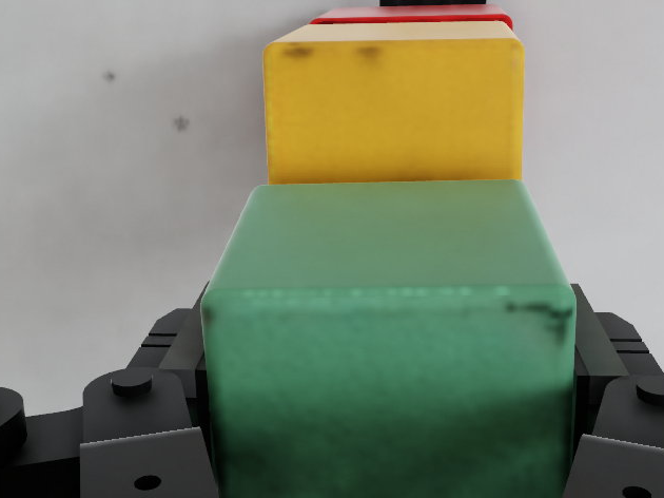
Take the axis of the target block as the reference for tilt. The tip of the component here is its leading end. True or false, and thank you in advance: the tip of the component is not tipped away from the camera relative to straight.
True
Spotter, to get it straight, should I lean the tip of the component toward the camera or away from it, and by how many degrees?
Away from the camera, 3.2°
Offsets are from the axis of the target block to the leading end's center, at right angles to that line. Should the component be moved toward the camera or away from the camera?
toward the camera
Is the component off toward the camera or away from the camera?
away from the camera
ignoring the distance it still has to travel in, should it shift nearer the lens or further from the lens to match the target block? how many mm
nearer the lens, 21.9 mm
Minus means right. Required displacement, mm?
4.5 mm
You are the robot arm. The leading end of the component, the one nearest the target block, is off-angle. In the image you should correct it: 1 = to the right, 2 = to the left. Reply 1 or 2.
1
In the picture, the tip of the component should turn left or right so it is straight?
right
